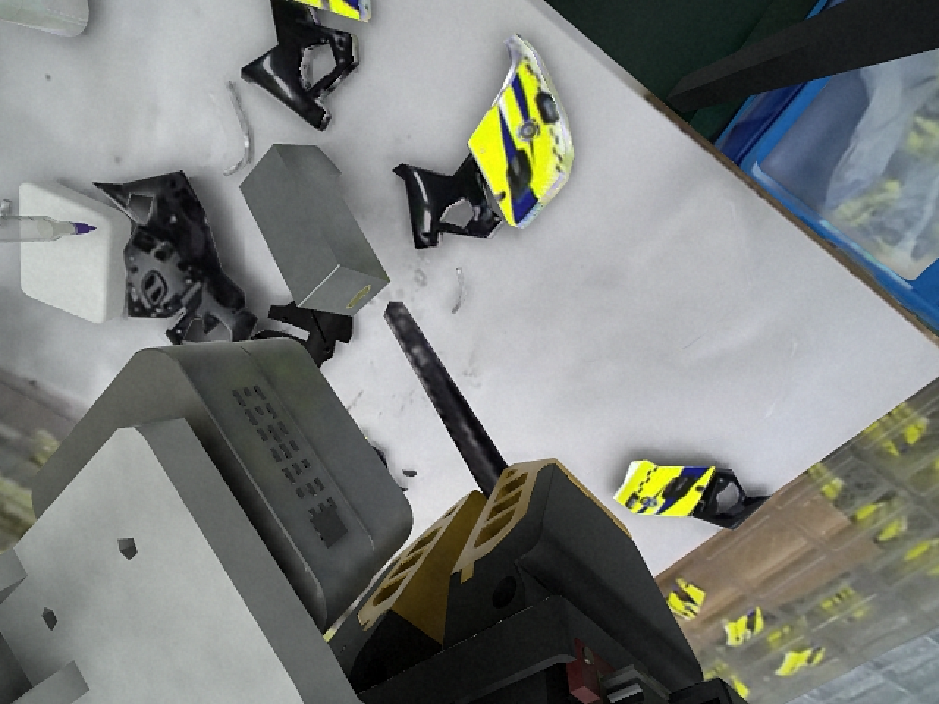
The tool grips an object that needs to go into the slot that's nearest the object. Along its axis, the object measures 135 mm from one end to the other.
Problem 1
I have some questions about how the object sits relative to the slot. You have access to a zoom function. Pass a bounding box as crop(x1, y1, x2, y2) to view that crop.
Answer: crop(290, 200, 460, 370)
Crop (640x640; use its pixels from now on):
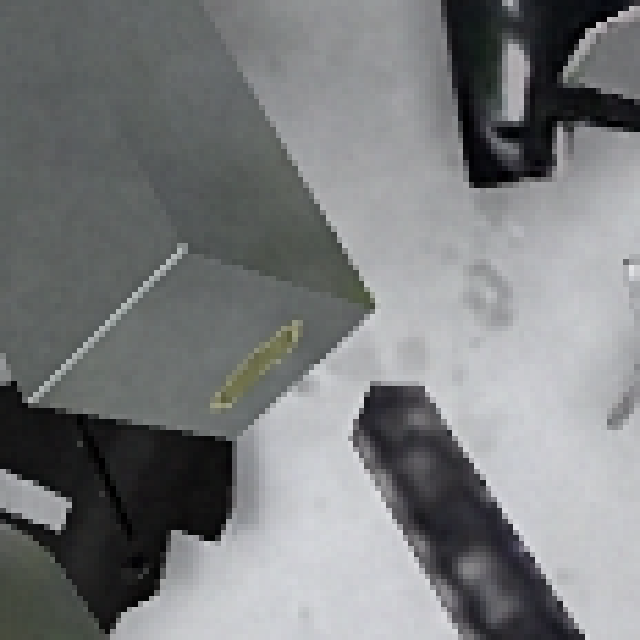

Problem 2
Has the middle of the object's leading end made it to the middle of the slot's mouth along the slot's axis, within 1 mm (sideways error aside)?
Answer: no

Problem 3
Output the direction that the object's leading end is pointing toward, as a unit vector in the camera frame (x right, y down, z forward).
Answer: [-0.52, -0.81, 0.28]

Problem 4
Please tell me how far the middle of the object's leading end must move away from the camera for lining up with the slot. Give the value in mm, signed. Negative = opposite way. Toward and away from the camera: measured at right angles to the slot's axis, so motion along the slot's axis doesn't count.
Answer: -1.3

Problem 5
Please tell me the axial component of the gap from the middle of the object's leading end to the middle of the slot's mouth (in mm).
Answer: 7.9 mm

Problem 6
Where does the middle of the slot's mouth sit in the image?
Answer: [256, 366]

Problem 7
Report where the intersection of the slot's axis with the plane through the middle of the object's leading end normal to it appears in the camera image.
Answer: [287, 423]

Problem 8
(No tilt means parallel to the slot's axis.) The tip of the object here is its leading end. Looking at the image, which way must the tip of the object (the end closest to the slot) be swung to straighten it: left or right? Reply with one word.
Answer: right

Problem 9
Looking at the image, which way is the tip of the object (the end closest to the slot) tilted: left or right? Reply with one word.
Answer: left

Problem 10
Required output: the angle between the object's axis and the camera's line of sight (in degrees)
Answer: 63°

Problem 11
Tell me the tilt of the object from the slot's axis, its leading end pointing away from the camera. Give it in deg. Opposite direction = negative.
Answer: -1

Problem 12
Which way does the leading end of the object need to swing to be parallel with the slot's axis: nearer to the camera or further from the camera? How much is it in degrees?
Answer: further, 1°

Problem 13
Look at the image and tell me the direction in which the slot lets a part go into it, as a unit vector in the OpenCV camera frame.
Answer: [-0.50, -0.82, 0.29]

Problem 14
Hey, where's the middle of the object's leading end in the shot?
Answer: [368, 387]

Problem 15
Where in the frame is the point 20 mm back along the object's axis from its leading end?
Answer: [456, 532]

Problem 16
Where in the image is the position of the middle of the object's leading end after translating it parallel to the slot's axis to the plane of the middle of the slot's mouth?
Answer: [336, 331]
